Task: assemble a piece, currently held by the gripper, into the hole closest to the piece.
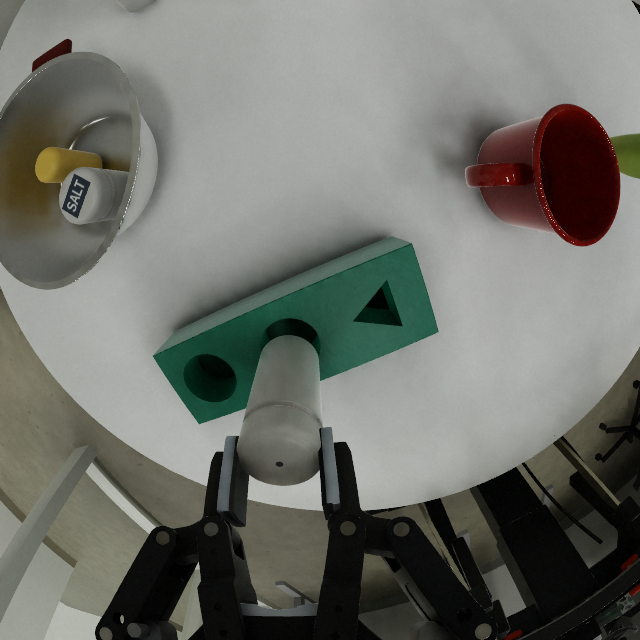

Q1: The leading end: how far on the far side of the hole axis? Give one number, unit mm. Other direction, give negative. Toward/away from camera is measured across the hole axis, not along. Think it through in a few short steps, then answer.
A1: Leading end at (289, 360), hole at (290, 346)
Gap along the axis ≈ 6.2 mm
Pushed straight in, it lands at (289, 355)
Its miss has a component of 8.6 px further from the camera
Scale that way ≈ 1.39 px/mm
Offset = 8.6 / 1.39 = 6.2 mm
So: 6.2

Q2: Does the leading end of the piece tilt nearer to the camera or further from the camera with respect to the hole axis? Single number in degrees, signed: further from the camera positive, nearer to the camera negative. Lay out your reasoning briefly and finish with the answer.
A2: Leading end at (289, 360)
50 mm back along its center line: (284, 409)
If it were straight, that would be at (286, 406)
The difference has a component of 3.1 px further from the camera
At about 1.6 px/mm, that's 3.1 / 1.6 = 1.9 mm
Its rear end leans asin(1.9 / 50) = 2° that way, so its leading end points nearer to the camera
So: -2

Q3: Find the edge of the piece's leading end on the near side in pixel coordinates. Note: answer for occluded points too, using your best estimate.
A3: (291, 334)

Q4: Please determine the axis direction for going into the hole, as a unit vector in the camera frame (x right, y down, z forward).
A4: [-0.05, -0.35, 0.94]

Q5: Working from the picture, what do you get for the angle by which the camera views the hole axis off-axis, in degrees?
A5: 25°

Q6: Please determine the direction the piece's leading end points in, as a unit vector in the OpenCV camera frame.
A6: [-0.03, -0.38, 0.92]

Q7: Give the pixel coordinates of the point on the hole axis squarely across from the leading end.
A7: (289, 351)
